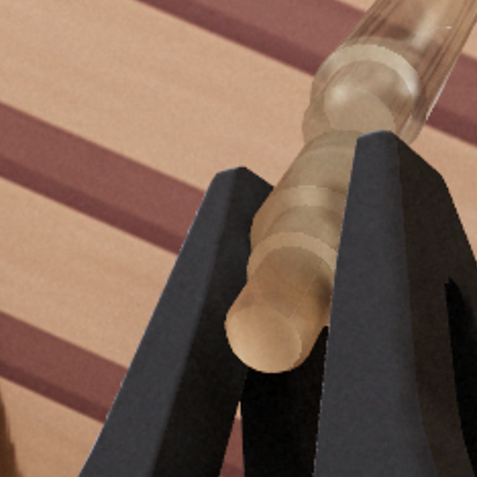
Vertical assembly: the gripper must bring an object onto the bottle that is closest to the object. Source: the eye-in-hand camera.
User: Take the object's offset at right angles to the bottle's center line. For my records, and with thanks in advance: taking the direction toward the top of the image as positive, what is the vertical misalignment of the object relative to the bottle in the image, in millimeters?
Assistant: -5.0 mm
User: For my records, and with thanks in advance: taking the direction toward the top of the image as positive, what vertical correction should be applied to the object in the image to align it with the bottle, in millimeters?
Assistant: +5.0 mm
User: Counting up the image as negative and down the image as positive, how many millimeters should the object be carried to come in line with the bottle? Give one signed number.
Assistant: -5.0 mm
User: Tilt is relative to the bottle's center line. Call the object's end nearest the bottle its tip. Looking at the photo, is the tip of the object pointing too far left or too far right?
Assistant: It's pointing too far right.
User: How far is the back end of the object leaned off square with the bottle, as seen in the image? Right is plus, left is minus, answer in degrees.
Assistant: -3°
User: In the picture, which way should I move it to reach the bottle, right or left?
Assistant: left
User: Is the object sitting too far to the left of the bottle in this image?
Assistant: No
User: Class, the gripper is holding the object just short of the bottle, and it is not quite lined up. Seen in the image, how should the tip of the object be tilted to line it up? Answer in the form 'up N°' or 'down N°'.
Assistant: down 6°
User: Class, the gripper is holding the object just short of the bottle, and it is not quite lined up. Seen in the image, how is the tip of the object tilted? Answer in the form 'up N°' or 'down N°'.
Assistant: up 6°
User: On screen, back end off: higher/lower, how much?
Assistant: Lower, 6°
